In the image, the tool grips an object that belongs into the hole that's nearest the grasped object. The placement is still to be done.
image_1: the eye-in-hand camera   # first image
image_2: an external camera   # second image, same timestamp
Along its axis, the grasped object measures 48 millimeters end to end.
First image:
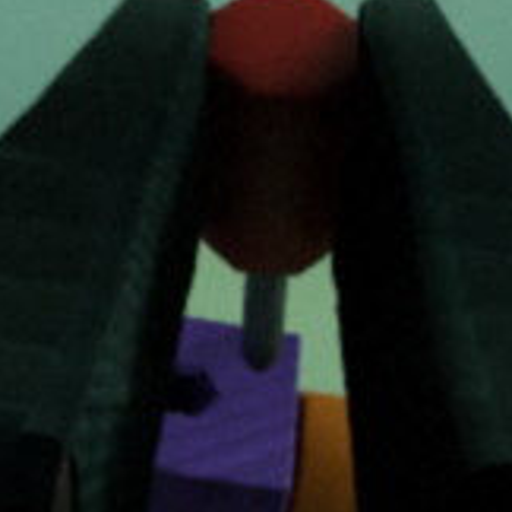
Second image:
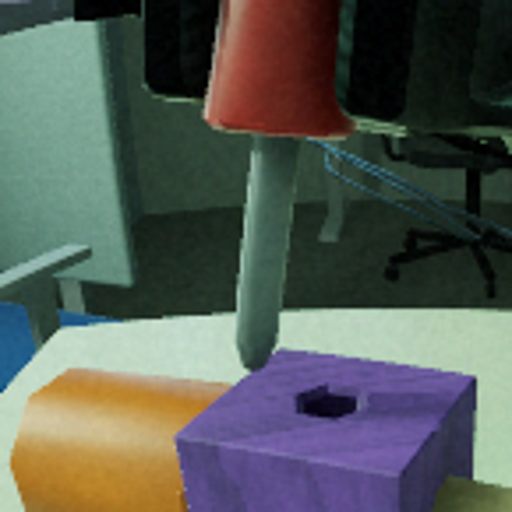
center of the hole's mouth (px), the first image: [179, 389]
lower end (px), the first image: [260, 365]
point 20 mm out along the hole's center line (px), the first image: [207, 253]
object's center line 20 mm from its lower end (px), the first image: [268, 249]
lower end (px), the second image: [253, 369]
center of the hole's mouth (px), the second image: [331, 400]
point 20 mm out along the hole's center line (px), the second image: [320, 210]
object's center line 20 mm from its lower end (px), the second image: [273, 173]
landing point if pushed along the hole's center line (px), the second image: [256, 399]
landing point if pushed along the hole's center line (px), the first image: [254, 387]
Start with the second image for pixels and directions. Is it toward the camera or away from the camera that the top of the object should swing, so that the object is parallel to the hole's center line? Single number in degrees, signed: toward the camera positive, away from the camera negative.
5
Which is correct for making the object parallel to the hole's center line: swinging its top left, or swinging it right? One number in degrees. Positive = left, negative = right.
10
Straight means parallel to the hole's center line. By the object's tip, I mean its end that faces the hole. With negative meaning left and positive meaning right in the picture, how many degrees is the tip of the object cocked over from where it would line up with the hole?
-10°
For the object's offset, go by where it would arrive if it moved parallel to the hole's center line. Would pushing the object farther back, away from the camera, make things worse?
Yes
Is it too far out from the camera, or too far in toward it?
Too far out from the camera, 2.1 mm.
